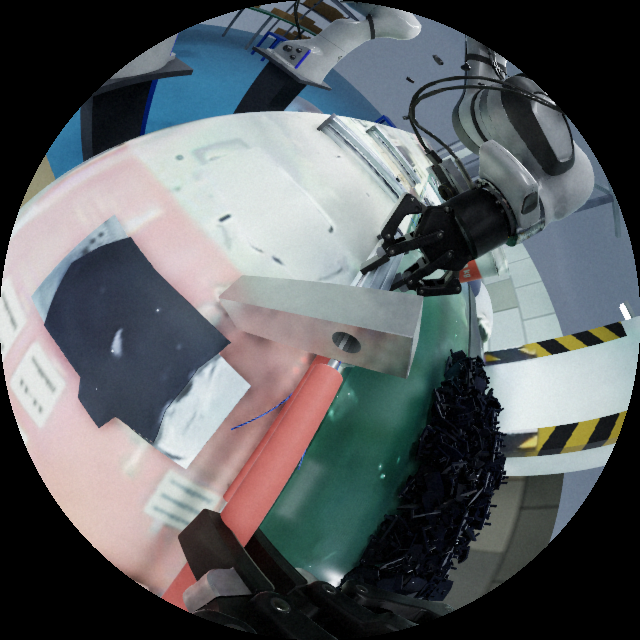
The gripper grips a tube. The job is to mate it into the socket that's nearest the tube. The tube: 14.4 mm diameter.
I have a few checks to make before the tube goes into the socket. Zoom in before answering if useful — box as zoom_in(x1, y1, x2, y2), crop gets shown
zoom_in(260, 330, 410, 480)
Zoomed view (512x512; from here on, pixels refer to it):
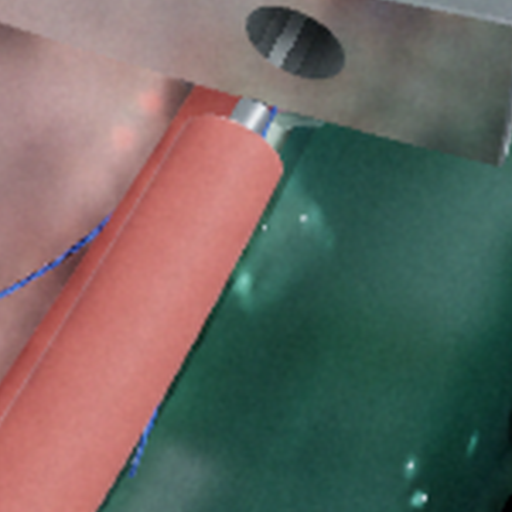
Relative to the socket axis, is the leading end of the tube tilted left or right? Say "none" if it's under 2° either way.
none
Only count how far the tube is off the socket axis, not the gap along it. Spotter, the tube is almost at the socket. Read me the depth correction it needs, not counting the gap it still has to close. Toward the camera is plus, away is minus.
+3 mm
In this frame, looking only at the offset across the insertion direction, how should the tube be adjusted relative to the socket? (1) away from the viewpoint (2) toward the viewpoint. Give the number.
2
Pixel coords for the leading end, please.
(255, 107)
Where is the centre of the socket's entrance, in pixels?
(294, 44)
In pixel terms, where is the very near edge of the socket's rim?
(309, 16)
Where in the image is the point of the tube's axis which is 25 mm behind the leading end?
(168, 263)
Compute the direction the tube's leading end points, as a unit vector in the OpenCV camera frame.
[0.45, -0.68, 0.58]
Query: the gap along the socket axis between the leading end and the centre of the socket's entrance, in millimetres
10
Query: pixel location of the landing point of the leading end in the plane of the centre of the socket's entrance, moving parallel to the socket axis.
(285, 53)
